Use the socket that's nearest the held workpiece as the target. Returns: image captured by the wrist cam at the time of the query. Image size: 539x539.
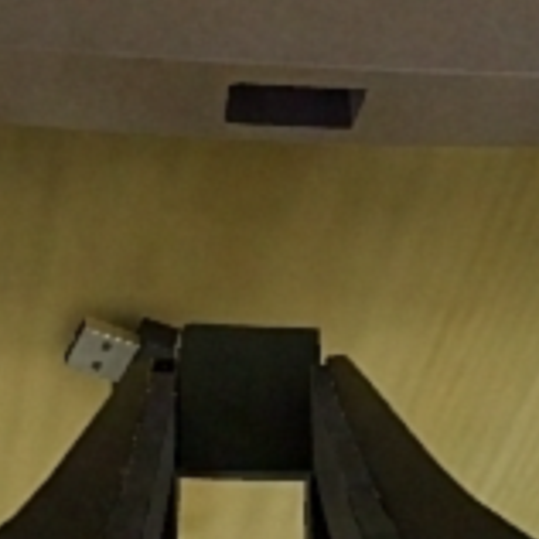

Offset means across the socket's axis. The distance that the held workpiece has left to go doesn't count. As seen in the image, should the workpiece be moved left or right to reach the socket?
Right

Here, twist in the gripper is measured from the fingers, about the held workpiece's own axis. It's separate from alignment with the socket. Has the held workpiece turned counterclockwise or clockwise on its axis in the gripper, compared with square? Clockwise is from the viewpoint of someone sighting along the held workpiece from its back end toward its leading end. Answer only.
clockwise

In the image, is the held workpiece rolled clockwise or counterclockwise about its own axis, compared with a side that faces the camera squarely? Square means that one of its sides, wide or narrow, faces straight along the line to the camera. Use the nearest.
clockwise

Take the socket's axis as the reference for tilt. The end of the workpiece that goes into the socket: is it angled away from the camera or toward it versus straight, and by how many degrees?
Away from the camera, 5°

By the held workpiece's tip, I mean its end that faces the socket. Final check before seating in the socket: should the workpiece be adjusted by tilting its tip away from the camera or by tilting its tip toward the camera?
It should be adjusted by tilting its tip 5° toward the camera.
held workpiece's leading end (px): (244, 335)
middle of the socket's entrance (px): (293, 107)
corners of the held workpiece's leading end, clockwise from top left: (181, 319), (319, 326), (301, 348), (174, 341)
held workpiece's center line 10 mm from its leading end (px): (244, 414)

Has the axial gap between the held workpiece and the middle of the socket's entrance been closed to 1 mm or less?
no
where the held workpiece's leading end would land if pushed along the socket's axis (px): (248, 111)
